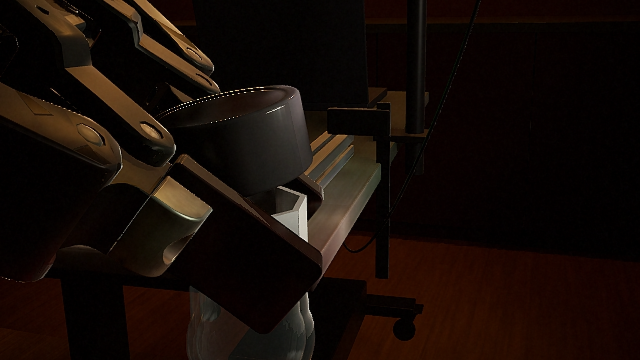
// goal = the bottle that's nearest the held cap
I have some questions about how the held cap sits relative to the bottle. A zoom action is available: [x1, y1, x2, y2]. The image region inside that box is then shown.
[140, 0, 390, 250]
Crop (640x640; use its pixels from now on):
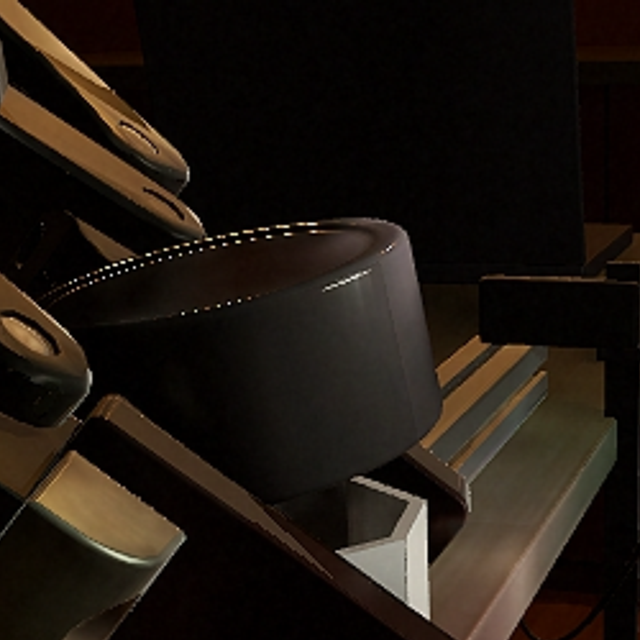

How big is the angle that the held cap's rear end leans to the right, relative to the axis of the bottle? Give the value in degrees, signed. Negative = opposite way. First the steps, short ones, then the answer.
Lower end at (254, 450)
10 mm back along its center line: (227, 346)
If it were straight, that would be at (248, 342)
The difference has a component of 20.9 px to the left
At about 11.3 px/mm, that's 20.9 / 11.3 = 1.8 mm
Its rear end leans asin(1.8 / 10) = 10° that way, so its lower end points to the right
Answer: -10

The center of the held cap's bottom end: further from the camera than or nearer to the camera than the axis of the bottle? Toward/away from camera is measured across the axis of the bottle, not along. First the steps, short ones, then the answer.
Lower end at (254, 450), bottle at (260, 516)
Gap along the axis ≈ 5.4 mm
Pushed straight on, it lands at (257, 507)
Its miss has a component of 8.5 px further from the camera
Scale that way ≈ 3.21 px/mm
Offset = 8.5 / 3.21 = 2.6 mm
Answer: Further

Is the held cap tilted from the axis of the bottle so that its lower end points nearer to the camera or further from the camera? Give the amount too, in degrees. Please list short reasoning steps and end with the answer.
If it were straight, the held cap would be seen about 75° from end-on
It's seen about 74° from end-on
Its rear end leans 75 - 74 = 1° nearer to the camera, so its lower end points further from the camera
Answer: 1° further

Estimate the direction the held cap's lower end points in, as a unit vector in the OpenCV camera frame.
[0.20, 0.93, 0.31]

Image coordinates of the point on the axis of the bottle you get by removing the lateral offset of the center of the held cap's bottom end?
(257, 458)
